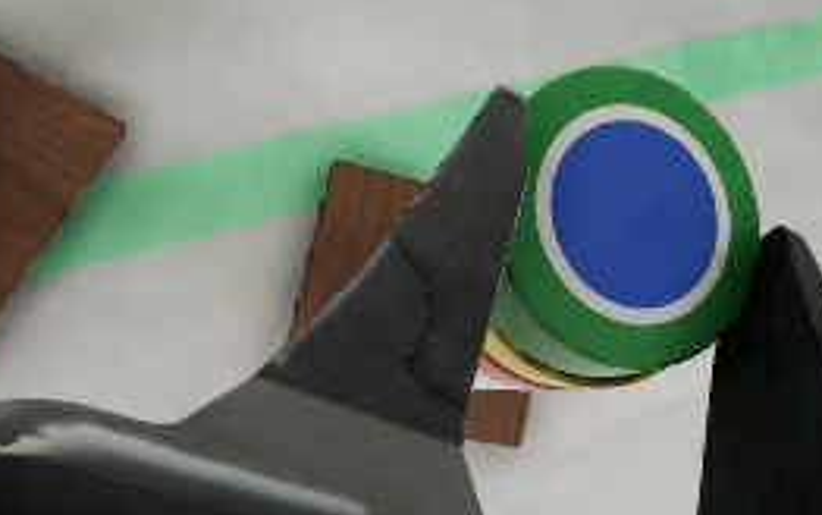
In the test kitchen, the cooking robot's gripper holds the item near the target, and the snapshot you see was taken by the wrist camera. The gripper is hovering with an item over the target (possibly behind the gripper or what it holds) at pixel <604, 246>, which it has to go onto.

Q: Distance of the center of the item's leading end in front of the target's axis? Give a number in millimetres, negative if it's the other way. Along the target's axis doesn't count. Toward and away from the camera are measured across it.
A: 2.2
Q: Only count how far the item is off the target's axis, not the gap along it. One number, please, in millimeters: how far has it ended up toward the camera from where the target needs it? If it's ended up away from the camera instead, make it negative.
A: +2.2 mm
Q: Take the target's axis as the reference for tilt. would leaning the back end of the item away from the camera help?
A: no
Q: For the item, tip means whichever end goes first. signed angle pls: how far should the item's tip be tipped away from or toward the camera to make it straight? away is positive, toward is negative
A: +7°
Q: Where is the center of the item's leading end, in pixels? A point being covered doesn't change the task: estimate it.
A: x=592, y=231
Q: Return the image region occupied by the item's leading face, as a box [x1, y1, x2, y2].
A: [454, 92, 711, 376]
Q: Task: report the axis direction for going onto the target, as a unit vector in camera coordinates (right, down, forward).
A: [-0.42, 0.13, 0.90]
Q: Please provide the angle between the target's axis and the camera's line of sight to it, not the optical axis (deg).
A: 23
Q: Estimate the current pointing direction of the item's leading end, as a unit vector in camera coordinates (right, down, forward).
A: [-0.52, 0.18, 0.84]
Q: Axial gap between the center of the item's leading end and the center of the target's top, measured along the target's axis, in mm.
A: 2.9 mm
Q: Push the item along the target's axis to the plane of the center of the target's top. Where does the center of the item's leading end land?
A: x=584, y=234
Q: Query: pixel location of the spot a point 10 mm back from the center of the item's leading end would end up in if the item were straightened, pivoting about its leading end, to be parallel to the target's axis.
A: x=619, y=221
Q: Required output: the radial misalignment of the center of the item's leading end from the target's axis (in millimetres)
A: 3.3
